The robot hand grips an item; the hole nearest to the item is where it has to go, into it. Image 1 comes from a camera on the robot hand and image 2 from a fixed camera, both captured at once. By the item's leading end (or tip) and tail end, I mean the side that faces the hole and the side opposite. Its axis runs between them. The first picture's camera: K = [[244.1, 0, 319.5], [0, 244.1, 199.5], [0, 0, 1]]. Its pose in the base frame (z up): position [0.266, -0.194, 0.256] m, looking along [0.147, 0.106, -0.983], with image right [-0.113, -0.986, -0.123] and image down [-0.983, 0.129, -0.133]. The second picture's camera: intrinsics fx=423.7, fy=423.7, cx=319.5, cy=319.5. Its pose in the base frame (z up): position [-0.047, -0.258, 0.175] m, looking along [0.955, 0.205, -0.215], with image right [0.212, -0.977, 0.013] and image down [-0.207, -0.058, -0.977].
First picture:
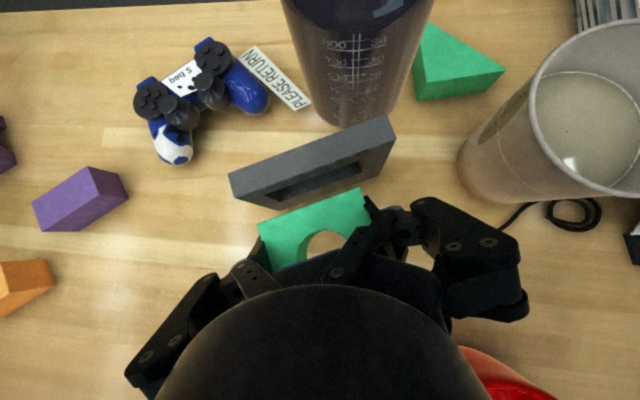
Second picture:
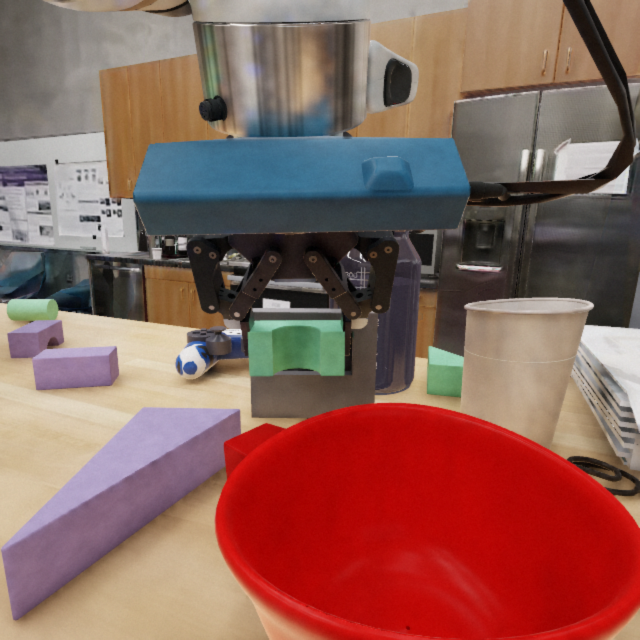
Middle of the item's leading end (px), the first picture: [311, 207]
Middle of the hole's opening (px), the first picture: [317, 182]
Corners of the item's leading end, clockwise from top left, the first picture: [255, 224], [359, 186], [358, 194], [273, 224]
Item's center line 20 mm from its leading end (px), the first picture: [320, 233]
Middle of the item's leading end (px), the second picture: [298, 341]
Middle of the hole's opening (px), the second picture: [309, 353]
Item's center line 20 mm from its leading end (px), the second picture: [297, 348]
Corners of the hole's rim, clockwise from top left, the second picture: [265, 330], [353, 331], [352, 375], [266, 374]
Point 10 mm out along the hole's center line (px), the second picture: [309, 356]
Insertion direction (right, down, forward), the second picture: [0.00, -0.21, 0.98]
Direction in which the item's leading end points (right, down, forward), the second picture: [0.00, -0.23, 0.97]
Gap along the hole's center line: 20 mm
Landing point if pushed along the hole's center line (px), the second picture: [299, 335]
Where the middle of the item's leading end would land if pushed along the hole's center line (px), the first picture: [302, 182]
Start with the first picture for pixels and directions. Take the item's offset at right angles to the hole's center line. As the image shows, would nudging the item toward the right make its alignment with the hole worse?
No
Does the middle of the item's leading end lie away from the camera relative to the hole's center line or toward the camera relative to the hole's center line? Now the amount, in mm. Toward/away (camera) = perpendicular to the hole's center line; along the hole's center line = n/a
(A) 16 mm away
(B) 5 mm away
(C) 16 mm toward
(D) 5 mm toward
C
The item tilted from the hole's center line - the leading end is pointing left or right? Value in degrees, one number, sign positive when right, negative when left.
-0.4
